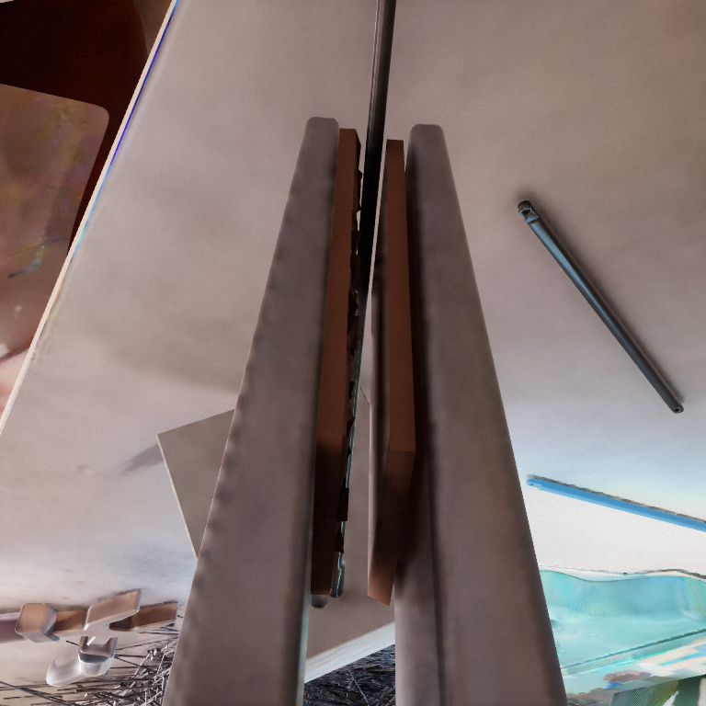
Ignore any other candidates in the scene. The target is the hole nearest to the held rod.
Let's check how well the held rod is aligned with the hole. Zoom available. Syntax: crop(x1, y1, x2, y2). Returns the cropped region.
crop(280, 540, 380, 640)
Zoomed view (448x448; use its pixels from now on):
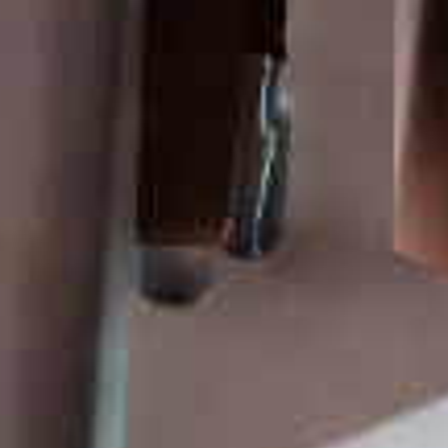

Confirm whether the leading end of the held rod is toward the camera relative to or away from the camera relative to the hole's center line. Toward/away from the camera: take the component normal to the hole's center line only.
Away

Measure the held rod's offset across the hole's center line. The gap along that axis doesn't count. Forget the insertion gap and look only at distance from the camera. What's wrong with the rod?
Too far from the camera.

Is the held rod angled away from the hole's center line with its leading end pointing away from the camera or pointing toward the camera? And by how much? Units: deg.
Toward, 9°

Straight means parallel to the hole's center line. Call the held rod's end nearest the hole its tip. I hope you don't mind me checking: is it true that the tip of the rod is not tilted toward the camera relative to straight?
No
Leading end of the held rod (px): (244, 236)
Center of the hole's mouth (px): (172, 260)
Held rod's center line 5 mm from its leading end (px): (248, 190)
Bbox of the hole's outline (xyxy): [126, 214, 218, 306]
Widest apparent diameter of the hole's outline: 94 px
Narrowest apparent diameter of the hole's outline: 91 px
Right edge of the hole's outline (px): (218, 265)
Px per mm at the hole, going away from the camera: 20.0
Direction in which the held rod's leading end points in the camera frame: [-0.06, 0.69, 0.72]
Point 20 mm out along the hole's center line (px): (183, 128)

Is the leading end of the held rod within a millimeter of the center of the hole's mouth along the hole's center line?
Yes
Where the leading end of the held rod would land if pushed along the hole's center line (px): (244, 236)
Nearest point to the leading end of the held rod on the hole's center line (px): (172, 260)
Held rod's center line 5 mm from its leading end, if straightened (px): (248, 205)
